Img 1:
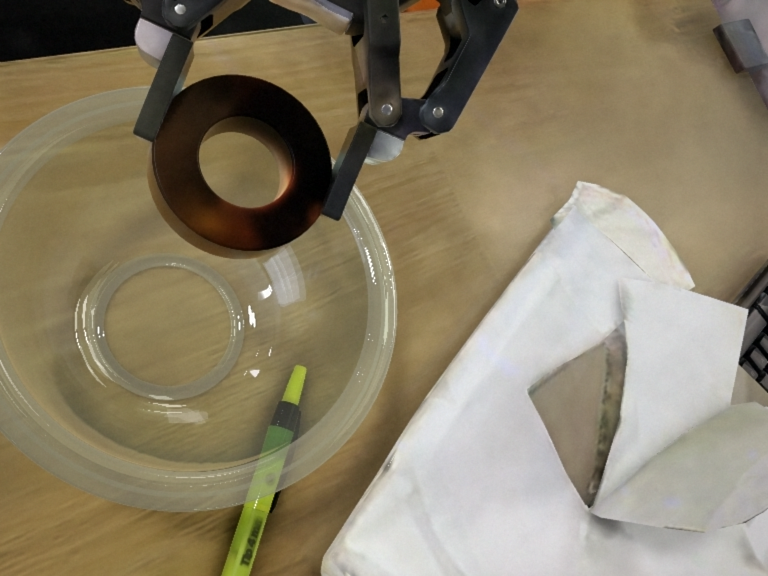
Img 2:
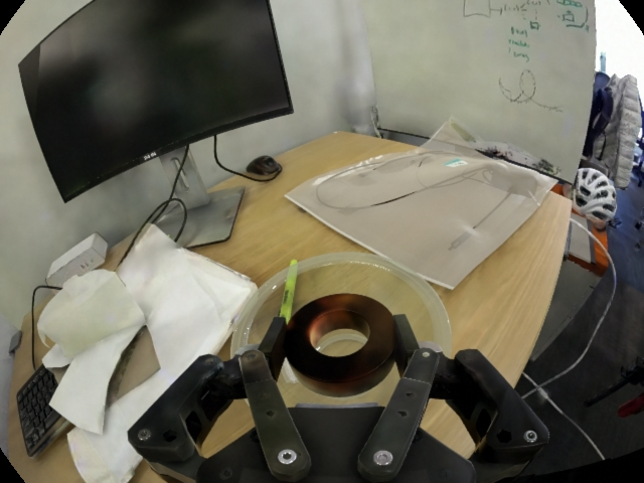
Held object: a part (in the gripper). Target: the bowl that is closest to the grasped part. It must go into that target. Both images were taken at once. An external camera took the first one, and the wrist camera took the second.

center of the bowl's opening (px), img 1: (202, 278)
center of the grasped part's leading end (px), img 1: (236, 175)
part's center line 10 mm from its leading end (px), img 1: (242, 168)
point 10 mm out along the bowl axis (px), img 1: (207, 271)
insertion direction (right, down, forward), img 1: [-0.46, 0.28, 0.84]
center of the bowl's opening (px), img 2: (339, 329)
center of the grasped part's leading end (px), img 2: (342, 350)
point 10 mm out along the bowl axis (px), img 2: (337, 322)
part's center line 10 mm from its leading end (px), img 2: (340, 340)
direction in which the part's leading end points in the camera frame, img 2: [0.15, 0.85, 0.50]
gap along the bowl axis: 29 mm
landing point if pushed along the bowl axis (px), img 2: (346, 368)
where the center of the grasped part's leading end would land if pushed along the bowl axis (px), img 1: (217, 204)

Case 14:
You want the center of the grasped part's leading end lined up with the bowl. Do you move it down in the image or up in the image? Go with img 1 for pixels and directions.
down

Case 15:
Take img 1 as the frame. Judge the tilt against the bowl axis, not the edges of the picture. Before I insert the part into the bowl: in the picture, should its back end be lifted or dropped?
Lifted

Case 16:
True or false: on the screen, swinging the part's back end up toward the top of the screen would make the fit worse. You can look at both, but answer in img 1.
False

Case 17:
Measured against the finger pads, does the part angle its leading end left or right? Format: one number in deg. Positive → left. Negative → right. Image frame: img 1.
+5

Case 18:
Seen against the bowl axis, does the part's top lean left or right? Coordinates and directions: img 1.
left
